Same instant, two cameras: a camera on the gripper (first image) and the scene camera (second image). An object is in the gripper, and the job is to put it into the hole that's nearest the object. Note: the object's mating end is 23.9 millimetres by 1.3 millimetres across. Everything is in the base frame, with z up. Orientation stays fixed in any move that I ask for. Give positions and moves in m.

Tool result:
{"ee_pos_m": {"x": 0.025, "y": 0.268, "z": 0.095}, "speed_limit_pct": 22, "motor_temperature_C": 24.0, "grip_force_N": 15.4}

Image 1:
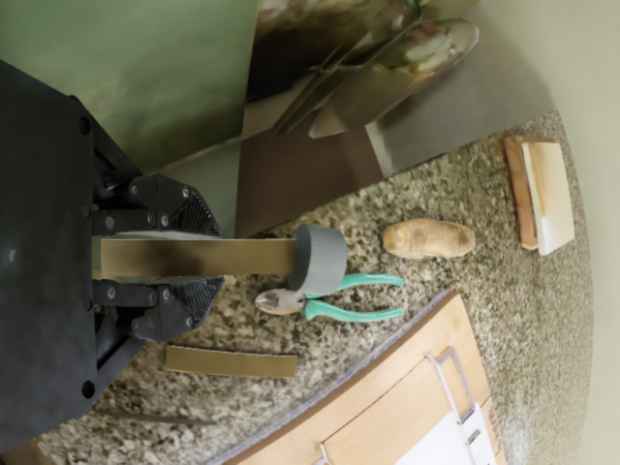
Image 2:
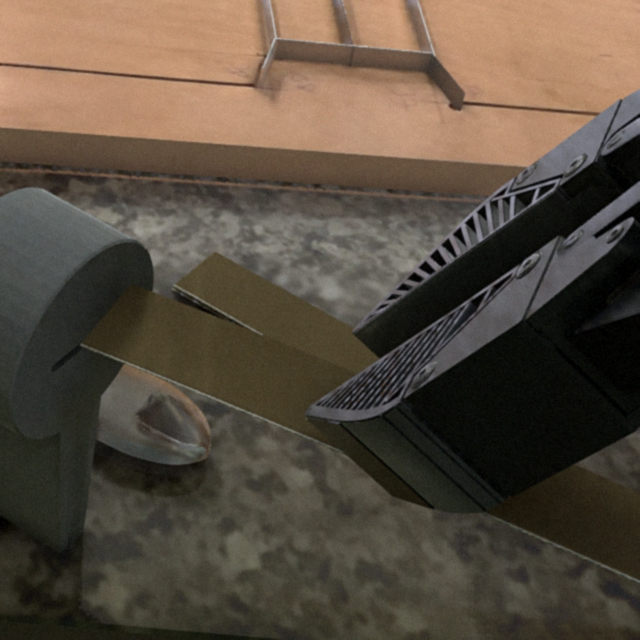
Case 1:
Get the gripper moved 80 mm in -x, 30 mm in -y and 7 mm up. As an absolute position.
{"x": -0.055, "y": 0.238, "z": 0.102}
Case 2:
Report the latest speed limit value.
22%
